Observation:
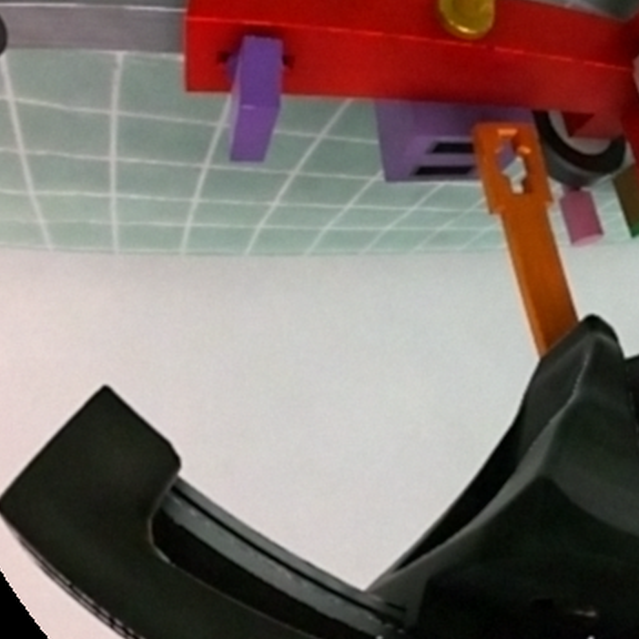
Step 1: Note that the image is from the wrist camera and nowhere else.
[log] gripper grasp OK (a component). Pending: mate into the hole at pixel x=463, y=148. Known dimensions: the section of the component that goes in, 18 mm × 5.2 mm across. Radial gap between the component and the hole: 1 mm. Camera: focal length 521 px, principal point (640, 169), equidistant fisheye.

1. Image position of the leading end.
(502, 127)
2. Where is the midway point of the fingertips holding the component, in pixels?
(619, 371)
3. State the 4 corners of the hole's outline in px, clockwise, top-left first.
(438, 142), (496, 143), (486, 153), (429, 153)
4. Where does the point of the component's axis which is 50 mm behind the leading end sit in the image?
(547, 299)
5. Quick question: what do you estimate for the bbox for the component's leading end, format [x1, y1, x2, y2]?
[470, 122, 533, 131]
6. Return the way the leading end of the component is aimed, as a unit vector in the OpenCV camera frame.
[-0.31, -0.90, 0.31]
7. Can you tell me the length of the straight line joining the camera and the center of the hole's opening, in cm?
16.3 cm
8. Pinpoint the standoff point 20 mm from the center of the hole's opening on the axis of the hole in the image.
(477, 208)
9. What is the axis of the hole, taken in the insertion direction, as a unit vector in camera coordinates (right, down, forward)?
[-0.32, -0.90, 0.29]
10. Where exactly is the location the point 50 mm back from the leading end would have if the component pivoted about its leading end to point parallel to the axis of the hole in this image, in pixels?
(550, 298)
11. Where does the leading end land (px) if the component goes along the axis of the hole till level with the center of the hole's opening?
(500, 118)
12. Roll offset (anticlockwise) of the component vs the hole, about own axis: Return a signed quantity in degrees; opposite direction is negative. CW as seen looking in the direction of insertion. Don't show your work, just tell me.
4.8
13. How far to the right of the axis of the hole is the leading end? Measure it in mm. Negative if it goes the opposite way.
12.8
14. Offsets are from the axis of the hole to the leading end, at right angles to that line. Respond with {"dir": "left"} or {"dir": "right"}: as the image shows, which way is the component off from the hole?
{"dir": "right"}
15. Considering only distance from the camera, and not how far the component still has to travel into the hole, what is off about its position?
It is too close to the camera
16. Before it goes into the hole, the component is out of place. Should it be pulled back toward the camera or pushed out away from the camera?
Pushed out
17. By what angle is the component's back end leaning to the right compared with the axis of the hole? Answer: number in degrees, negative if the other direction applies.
-1.0
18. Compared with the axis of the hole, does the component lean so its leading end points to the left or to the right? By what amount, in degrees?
Right, 1.0°
